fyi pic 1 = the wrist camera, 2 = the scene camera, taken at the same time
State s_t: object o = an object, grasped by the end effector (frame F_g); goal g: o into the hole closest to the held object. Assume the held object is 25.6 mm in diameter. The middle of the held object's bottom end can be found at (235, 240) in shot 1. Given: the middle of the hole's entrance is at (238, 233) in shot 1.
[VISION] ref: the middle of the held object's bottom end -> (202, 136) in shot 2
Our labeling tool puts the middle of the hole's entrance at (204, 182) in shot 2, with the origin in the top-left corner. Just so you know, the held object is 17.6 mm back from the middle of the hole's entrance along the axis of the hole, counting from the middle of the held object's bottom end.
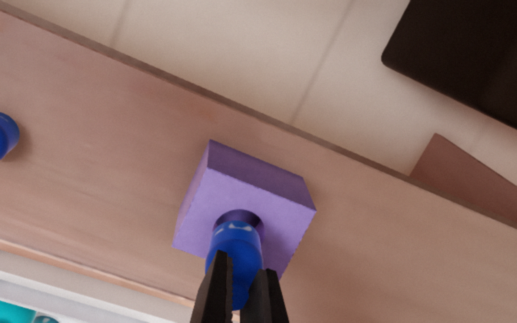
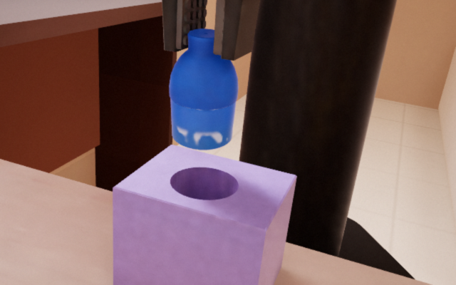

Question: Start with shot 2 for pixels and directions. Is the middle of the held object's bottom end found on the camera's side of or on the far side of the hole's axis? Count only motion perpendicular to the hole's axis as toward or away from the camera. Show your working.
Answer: Shot 2: leading end at (202, 136), hole at (204, 182)
Shot 1: leading end at (235, 240), hole at (238, 233)
Let g be the gap along the axis, d the offset away from shot 2's camera, and s the offset to the right in shot 2
s ≈ -2.4 mm
In shot 2 it looks 17.9 mm out along the axis: 0.88 g + 0.47 d = 17.9
In shot 1 it looks 3.4 mm out along the axis: 0.47 g - 0.88 d + 0.08 s = 3.4
Solving: g = 17.5 mm, d = 5.3 mm
Answer: far side

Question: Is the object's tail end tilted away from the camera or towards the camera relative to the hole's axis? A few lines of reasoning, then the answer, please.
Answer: If it were straight, the object would be seen about 68° from end-on
It's seen about 62° from end-on
Its tail end leans 68 - 62 = 6° towards the camera, so its leading end points away from the camera
Answer: towards

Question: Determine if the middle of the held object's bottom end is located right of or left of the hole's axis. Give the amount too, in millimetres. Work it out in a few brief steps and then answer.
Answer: Leading end at (202, 136), hole at (204, 182)
Gap along the axis ≈ 17.6 mm
Pushed straight in, it lands at (199, 176)
Its miss has a component of 6.0 px left
Scale that way ≈ 2.49 px/mm
Offset = 6.0 / 2.49 = 2.4 mm
Answer: 2.4 mm left

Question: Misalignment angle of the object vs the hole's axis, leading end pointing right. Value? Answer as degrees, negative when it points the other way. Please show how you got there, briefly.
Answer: Leading end at (202, 136)
30 mm back along its center line: (204, 63)
If it were straight, that would be at (208, 61)
The difference has a component of 3.0 px left
At about 2.75 px/mm, that's 3.0 / 2.75 = 1.1 mm
Its tail end leans asin(1.1 / 30) = 2° that way, so its leading end points right
Answer: 2
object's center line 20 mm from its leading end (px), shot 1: (234, 266)
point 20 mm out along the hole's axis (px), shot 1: (240, 253)
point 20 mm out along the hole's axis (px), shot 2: (208, 136)
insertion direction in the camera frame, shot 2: [-0.09, 0.92, 0.39]
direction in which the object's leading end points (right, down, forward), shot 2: [-0.06, 0.88, 0.48]
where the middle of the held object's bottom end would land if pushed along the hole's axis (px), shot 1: (234, 224)

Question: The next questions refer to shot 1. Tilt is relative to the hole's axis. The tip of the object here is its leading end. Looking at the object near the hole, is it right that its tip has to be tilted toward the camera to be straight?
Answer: No

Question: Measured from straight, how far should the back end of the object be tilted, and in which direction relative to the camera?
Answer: 5°, toward the camera
